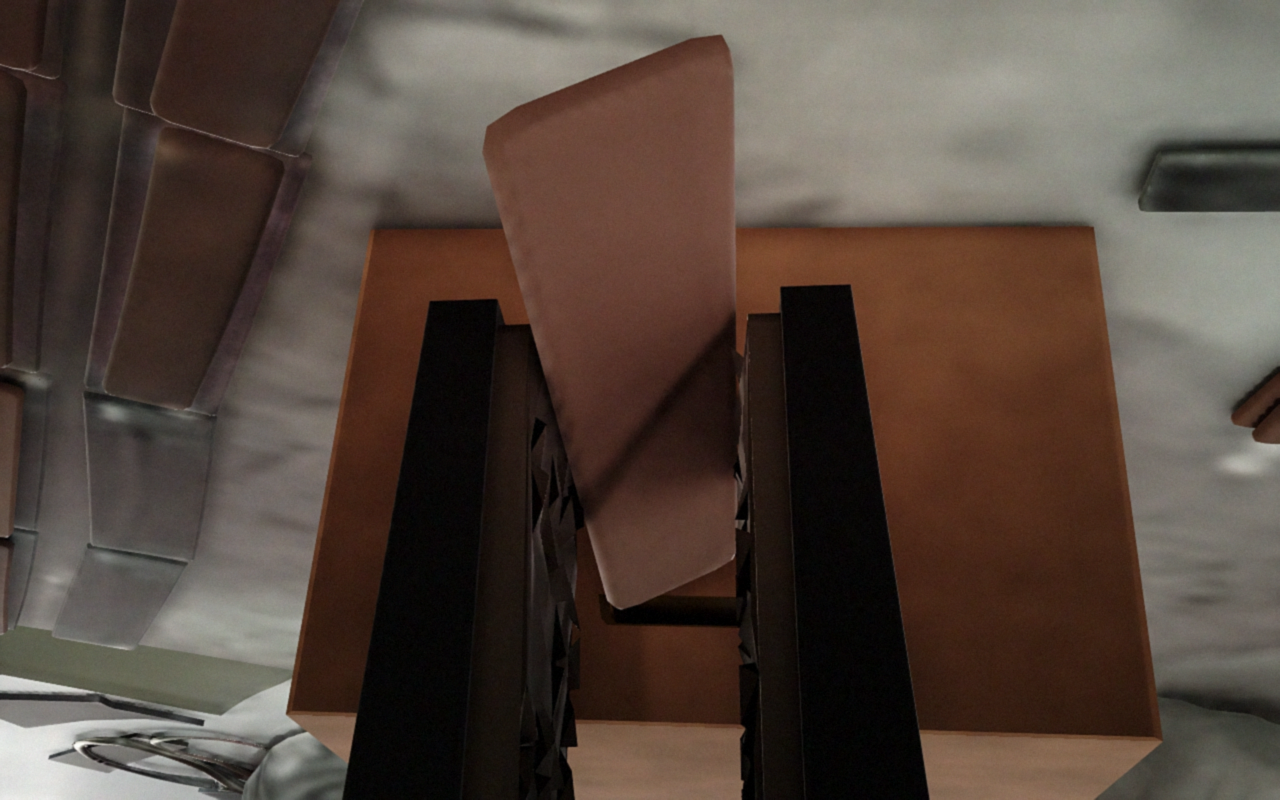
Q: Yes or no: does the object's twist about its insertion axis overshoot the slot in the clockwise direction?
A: No
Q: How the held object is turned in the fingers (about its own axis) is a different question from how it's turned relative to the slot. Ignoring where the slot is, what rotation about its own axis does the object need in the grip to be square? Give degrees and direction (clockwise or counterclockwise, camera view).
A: 24.7° clockwise
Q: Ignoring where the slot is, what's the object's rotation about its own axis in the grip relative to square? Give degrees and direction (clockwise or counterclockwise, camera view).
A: 24.7° counterclockwise
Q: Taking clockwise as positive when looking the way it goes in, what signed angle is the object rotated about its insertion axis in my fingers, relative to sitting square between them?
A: -24.7°
